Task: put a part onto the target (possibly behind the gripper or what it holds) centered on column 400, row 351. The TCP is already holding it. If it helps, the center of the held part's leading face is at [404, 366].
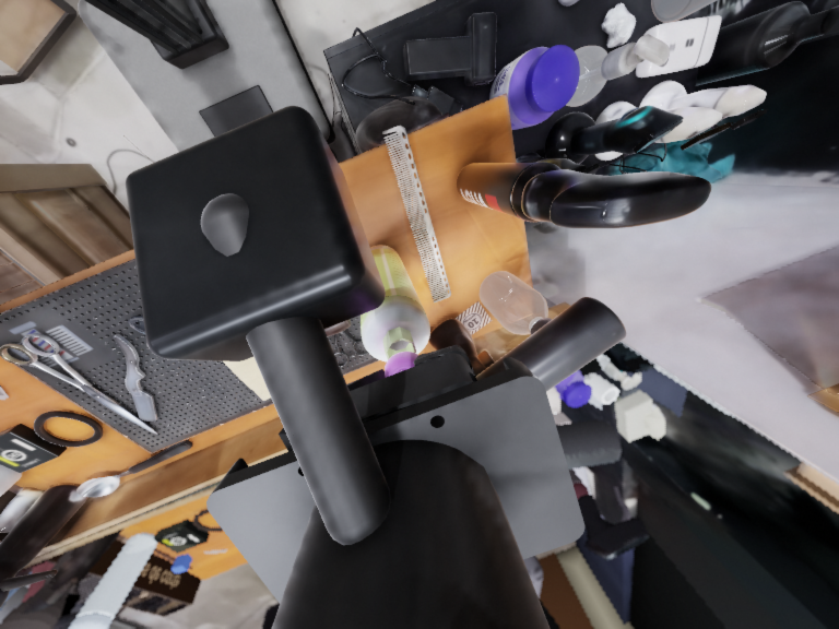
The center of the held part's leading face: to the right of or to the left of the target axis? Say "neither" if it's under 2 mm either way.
neither
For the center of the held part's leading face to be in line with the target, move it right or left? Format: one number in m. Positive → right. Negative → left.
-0.0002
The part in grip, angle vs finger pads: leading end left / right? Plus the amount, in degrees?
Unclear from this view: probably between 37° left and 39° right. A closer look or another angle would help.
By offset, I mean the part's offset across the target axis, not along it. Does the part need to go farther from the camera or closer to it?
Closer to the camera, by 8.8 mm.
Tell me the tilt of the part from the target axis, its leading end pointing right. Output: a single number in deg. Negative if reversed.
1
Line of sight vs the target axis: 37°
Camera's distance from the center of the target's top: 18.8 cm
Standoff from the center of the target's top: 0.0058 m
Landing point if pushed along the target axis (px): [403, 361]
